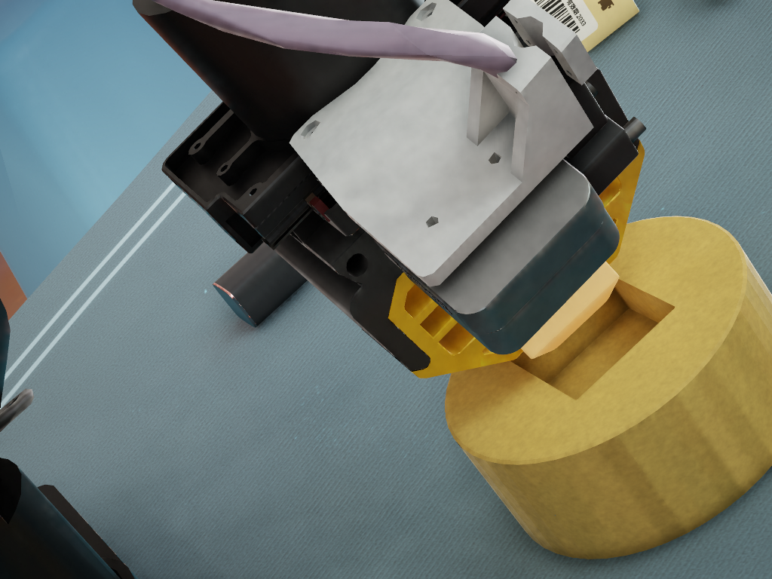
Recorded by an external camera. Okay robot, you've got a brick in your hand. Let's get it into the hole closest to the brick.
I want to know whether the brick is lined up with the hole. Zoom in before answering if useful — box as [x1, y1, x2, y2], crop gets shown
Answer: [410, 150, 760, 500]
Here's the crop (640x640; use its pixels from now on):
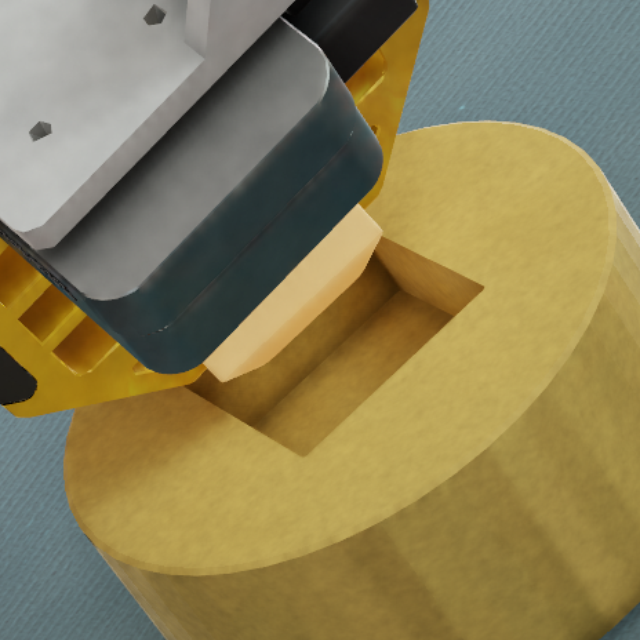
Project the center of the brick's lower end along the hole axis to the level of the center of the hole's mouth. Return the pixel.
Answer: (302, 313)
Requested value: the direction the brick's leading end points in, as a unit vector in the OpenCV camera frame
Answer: [0.63, 0.63, 0.45]
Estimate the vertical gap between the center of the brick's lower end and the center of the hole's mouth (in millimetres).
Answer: 5 mm
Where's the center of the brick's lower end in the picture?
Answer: (284, 287)
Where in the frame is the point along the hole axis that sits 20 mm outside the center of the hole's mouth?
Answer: (263, 242)
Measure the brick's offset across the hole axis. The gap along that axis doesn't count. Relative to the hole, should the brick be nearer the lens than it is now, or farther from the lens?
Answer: Nearer
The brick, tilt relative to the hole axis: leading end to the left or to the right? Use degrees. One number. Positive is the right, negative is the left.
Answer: 7
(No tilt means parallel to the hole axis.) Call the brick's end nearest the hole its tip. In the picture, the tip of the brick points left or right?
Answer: right
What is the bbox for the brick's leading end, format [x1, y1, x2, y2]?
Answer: [188, 193, 385, 386]
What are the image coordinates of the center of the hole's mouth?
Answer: (330, 337)
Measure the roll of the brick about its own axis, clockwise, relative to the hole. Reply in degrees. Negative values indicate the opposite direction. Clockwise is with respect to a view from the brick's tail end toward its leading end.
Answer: 11
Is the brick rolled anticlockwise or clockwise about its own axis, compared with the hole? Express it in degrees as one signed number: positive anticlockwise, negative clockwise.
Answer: -11
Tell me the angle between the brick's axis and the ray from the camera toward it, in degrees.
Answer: 60°
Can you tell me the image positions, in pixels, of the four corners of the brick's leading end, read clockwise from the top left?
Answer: (188, 316), (318, 193), (385, 258), (249, 386)
